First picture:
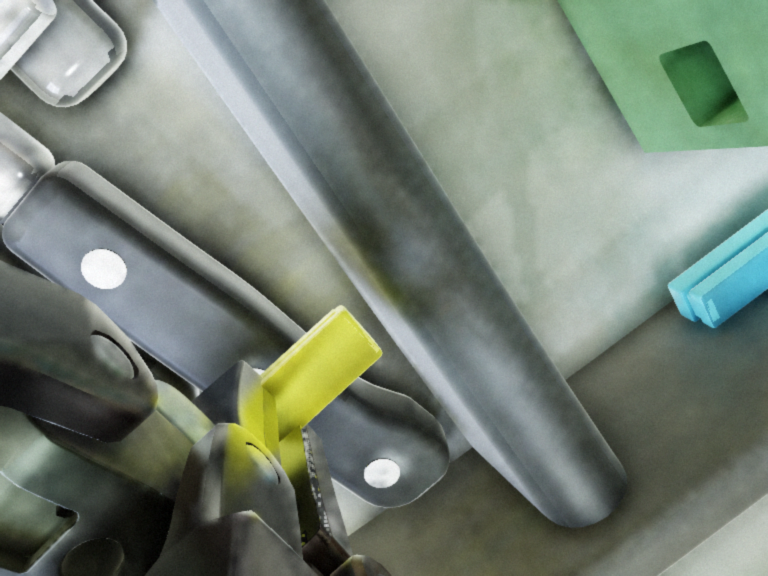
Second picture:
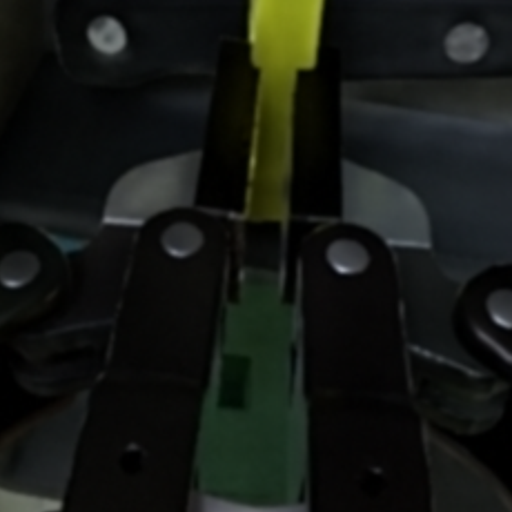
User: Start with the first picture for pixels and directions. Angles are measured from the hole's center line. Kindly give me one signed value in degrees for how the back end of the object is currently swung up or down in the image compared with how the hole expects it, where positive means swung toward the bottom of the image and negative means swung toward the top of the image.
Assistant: +7°
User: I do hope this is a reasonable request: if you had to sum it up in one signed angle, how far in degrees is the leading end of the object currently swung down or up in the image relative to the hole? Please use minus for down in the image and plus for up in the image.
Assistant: +7°
